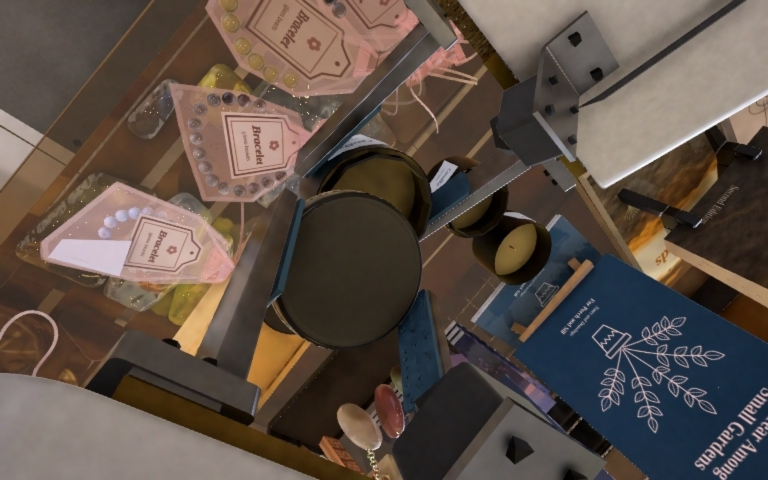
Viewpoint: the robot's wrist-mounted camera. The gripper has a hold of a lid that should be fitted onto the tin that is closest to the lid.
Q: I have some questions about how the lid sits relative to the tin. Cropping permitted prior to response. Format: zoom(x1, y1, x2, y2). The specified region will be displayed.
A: zoom(120, 0, 520, 400)
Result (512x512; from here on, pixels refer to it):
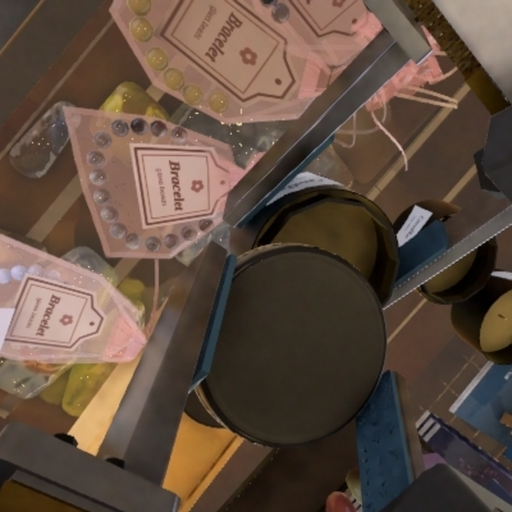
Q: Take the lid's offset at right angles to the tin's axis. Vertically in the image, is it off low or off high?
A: Low
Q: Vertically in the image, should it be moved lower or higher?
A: Higher
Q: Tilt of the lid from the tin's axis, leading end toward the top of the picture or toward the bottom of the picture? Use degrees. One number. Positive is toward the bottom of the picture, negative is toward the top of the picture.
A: +16
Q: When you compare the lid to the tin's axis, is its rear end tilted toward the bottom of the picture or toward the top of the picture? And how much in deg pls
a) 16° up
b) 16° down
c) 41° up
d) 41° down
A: a
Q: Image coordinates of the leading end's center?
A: (288, 343)
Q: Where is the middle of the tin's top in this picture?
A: (332, 273)
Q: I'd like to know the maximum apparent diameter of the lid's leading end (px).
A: 203
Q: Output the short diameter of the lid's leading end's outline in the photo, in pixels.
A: 186
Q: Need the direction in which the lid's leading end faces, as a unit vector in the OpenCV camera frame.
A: [-0.43, -0.09, 0.90]
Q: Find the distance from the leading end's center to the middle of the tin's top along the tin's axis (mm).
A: 30.0
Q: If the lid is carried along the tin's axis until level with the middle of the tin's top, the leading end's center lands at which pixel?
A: (268, 309)
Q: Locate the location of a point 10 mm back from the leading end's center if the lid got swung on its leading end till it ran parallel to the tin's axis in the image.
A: (297, 357)
